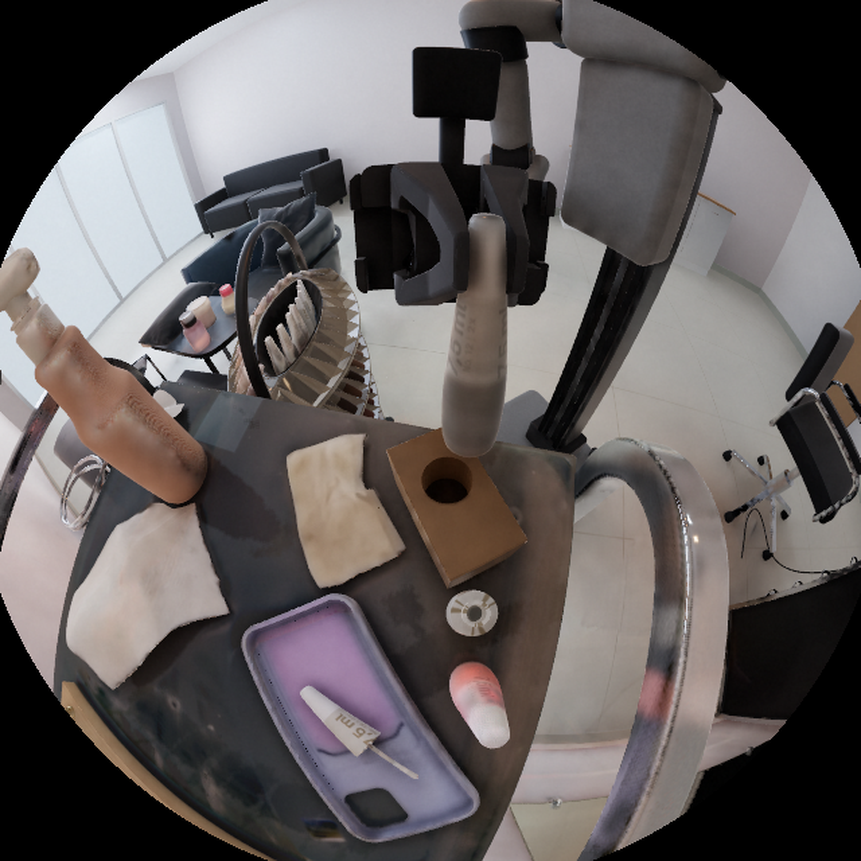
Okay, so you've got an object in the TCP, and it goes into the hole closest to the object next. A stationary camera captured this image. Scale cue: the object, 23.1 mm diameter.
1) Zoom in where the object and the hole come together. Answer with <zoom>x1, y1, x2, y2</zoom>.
<zoom>300, 250, 670, 620</zoom>
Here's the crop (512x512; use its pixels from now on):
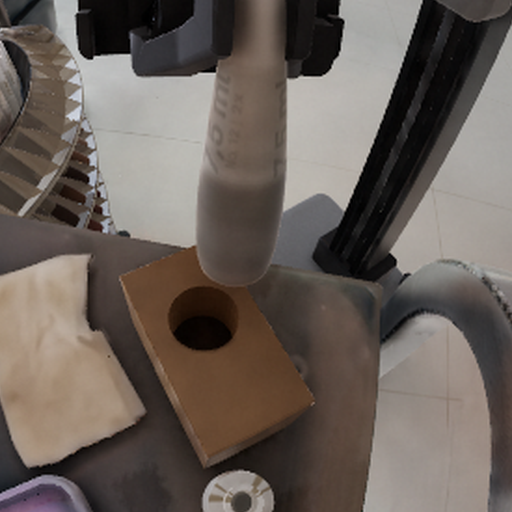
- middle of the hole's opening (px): (203, 317)
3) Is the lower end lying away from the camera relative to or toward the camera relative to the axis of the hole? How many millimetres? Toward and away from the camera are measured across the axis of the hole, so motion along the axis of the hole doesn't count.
9.2 mm away
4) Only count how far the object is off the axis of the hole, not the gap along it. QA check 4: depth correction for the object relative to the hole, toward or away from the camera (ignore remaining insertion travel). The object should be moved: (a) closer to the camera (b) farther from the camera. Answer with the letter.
a
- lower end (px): (233, 261)
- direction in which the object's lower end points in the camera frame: [0.02, 0.64, 0.77]
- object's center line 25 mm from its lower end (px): (240, 201)
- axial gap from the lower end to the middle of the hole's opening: 22.7 mm
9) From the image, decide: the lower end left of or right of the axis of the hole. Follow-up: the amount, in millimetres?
7.6 mm right
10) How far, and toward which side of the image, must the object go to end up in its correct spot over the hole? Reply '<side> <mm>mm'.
left 7.6mm
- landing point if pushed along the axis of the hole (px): (228, 295)
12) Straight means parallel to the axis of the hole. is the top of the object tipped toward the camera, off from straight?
no
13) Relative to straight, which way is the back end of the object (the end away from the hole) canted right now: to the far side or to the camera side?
Far side
